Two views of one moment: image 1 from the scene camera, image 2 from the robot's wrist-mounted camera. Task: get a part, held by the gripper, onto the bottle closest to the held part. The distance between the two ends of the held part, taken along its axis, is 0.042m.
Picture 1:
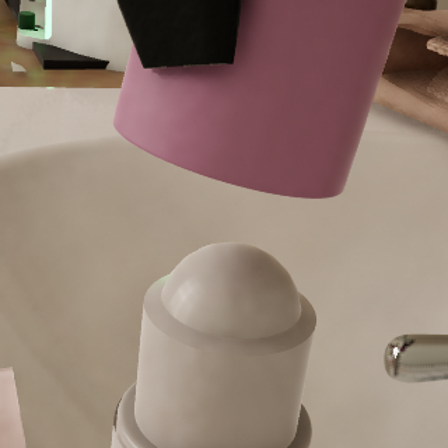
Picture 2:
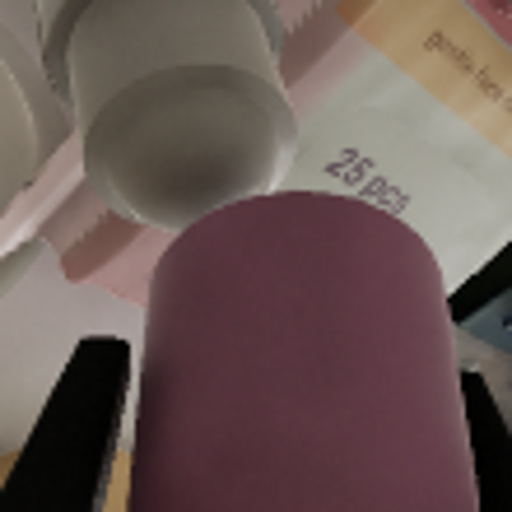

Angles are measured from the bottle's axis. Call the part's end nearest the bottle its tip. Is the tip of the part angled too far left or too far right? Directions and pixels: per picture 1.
Too far left

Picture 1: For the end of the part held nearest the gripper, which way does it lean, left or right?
right

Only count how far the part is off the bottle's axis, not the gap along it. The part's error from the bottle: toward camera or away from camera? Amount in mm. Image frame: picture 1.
Toward camera, 7.1 mm.

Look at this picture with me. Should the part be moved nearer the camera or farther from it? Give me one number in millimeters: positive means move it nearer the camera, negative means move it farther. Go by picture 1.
-7.1 mm

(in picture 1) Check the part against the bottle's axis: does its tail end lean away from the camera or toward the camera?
away

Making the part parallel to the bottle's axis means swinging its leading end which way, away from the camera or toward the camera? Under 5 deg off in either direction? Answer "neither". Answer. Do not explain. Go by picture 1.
away
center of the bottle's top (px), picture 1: x=238, y=250
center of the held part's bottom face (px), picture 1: x=229, y=154
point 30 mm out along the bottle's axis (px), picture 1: x=262, y=78
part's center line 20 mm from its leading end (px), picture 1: x=267, y=25
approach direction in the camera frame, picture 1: [-0.12, 0.86, 0.49]
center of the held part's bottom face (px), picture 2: x=298, y=303
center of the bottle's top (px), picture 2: x=207, y=205
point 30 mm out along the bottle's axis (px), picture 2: x=252, y=379
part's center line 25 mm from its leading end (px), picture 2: x=303, y=467
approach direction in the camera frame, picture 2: [-0.27, -0.69, 0.67]
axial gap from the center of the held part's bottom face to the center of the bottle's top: 19.8 mm
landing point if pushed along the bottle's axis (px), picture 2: x=264, y=197
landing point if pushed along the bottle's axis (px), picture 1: x=215, y=267

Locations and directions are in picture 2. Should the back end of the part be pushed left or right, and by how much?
Right, 11.1°
